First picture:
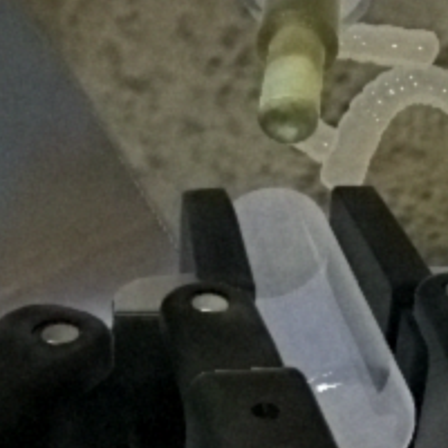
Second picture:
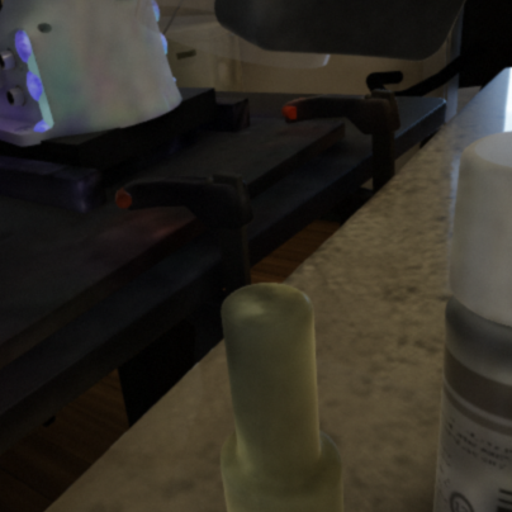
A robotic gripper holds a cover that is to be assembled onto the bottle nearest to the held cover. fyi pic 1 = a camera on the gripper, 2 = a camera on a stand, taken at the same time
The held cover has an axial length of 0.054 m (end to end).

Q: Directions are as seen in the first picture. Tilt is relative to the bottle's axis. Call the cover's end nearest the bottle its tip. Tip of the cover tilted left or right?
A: Left

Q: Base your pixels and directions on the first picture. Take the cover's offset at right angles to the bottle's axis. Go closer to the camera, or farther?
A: Closer.

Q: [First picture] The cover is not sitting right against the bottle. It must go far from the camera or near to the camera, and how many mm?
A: Near to the camera, by 1.7 mm.

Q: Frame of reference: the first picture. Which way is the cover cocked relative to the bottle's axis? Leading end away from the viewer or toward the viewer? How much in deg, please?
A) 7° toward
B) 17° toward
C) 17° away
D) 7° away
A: C

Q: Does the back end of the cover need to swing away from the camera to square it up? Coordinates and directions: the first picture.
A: Yes
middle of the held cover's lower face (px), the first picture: (269, 244)
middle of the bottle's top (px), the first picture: (287, 122)
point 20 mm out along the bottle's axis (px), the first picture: (278, 184)
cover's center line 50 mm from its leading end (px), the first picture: (334, 413)
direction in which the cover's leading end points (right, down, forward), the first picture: [-0.02, -0.37, 0.93]
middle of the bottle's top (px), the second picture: (265, 301)
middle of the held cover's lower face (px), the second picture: (230, 34)
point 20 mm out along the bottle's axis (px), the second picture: (254, 158)
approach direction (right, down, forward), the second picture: [0.16, 0.89, 0.42]
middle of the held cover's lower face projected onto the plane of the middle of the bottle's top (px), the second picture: (254, 306)
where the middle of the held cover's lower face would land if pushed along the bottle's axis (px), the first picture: (287, 129)

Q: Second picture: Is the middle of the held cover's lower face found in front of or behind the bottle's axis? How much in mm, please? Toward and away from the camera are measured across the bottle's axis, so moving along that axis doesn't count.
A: in front, 0.9 mm

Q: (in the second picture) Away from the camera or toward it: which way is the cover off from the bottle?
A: toward
